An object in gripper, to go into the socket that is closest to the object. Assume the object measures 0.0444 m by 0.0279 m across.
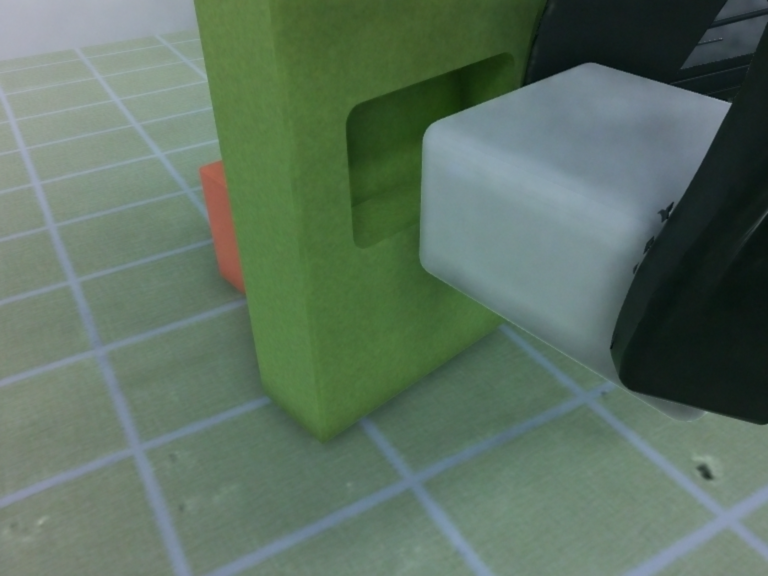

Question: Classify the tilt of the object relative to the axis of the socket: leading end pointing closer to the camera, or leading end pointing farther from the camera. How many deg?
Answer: Closer, 1 deg
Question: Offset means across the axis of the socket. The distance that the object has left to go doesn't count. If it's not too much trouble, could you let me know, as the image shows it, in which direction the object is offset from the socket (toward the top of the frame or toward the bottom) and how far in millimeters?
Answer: Toward the top of the frame, 2.2 mm
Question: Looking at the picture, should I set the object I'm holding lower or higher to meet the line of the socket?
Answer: lower
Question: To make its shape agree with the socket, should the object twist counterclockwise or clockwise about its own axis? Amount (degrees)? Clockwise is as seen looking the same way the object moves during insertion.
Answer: 0 deg
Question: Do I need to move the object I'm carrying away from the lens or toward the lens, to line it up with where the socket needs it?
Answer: I need to move it away from the lens.
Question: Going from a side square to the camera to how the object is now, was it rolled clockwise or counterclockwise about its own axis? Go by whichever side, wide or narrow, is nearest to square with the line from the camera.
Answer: Counterclockwise
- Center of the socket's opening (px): (437, 148)
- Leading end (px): (500, 159)
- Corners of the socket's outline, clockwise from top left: (344, 108), (515, 48), (506, 178), (354, 254)
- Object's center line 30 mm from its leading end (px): (649, 223)
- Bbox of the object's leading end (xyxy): [413, 59, 582, 265]
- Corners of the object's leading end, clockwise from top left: (416, 123), (582, 59), (562, 186), (413, 265)
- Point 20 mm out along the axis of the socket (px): (516, 179)
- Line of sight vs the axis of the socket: 51 deg
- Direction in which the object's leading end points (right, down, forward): [-0.67, -0.44, 0.60]
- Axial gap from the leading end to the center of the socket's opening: 17.4 mm
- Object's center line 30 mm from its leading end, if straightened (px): (651, 215)
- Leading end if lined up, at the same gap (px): (505, 174)
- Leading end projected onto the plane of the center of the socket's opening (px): (431, 133)
